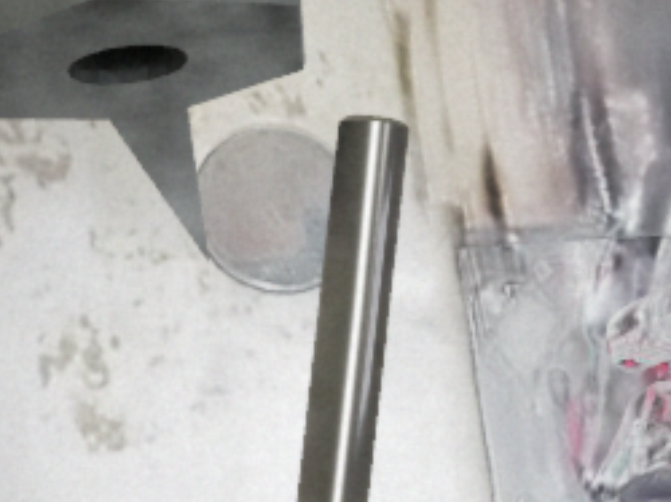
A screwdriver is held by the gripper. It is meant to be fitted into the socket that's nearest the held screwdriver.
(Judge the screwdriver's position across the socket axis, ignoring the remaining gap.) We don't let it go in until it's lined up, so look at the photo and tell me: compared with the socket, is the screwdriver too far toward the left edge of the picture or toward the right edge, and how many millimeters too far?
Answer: Toward the right edge, 15.1 mm

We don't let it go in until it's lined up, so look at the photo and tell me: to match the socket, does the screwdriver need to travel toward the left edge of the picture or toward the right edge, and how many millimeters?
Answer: Toward the left edge, 15.1 mm

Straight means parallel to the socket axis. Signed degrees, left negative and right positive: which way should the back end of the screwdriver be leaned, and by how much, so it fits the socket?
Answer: +14°

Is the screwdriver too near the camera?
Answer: No

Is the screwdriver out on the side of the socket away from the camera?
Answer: Yes

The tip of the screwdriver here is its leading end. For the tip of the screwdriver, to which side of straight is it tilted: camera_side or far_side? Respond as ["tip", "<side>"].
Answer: ["tip", "camera_side"]

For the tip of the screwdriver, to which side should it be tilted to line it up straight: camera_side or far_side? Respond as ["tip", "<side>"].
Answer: ["tip", "far_side"]
